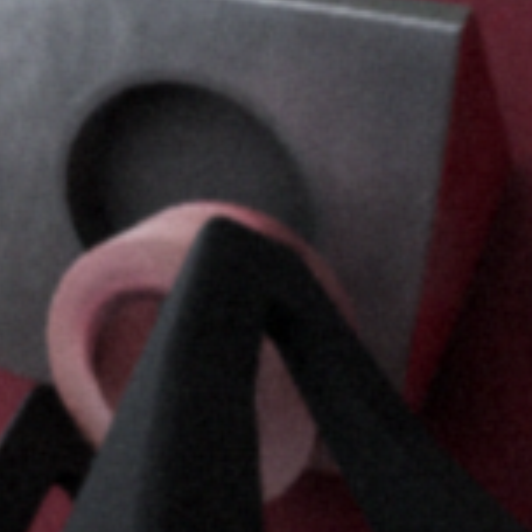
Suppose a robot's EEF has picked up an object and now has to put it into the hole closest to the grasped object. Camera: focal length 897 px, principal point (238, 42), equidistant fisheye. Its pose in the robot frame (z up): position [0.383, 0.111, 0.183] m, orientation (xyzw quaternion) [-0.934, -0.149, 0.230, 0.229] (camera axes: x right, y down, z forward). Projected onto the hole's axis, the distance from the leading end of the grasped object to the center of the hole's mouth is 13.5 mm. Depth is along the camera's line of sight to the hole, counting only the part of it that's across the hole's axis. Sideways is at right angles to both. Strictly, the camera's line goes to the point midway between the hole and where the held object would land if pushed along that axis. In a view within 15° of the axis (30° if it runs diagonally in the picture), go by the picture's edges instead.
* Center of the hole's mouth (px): (182, 212)
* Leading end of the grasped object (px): (229, 335)
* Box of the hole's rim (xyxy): [65, 82, 314, 329]
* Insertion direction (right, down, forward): [0.35, -0.24, 0.90]
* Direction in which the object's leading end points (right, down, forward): [0.45, -0.12, 0.89]
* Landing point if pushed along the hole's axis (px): (258, 294)
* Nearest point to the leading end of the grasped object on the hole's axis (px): (147, 246)
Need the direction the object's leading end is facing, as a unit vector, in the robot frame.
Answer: [-0.08, 0.59, -0.80]
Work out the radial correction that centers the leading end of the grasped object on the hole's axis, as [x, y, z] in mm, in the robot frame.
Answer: [-13.9, 7.6, 10.6]
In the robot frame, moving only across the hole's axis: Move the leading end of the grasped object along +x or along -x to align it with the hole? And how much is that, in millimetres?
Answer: 13.9 mm -x
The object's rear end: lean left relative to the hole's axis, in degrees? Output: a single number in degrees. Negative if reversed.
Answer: 8
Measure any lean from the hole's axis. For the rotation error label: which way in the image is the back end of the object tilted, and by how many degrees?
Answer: Left, 8°
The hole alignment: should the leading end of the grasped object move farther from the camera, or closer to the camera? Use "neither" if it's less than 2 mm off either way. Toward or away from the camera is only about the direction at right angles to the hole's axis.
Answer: Closer
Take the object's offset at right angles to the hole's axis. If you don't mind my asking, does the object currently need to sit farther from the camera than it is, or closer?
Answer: closer
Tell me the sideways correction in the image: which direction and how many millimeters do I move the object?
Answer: Left, 18.8 mm
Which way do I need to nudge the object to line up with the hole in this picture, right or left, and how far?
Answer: Left, 18.8 mm
